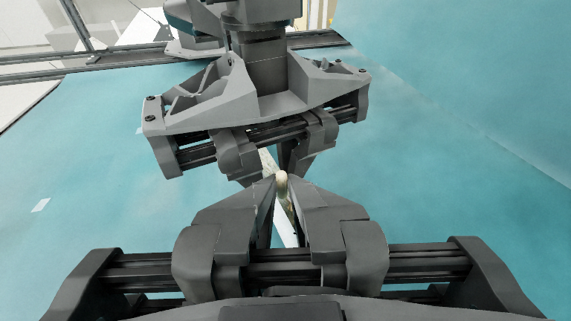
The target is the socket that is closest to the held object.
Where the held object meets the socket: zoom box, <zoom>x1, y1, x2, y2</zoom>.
<zoom>220, 120, 320, 220</zoom>
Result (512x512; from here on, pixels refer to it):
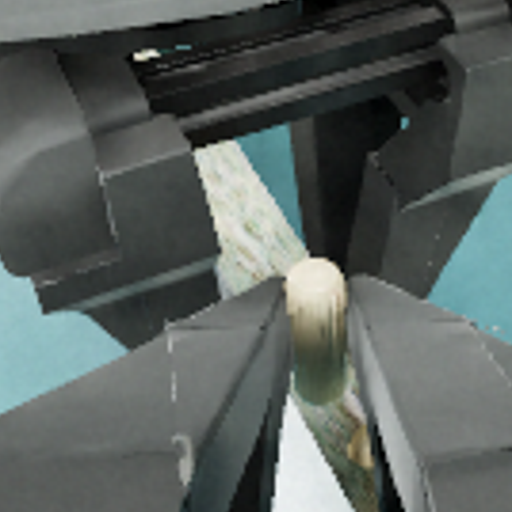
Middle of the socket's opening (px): (374, 445)
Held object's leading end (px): (320, 391)
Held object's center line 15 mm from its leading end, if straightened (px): (317, 321)
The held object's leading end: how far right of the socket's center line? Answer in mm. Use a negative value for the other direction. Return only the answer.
-8
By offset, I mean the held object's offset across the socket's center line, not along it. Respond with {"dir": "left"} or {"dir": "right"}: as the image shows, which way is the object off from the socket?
{"dir": "left"}
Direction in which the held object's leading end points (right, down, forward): [0.03, 0.74, 0.67]
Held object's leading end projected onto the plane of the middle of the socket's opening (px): (322, 433)
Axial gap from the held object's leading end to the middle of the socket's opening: 10 mm
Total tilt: 1°
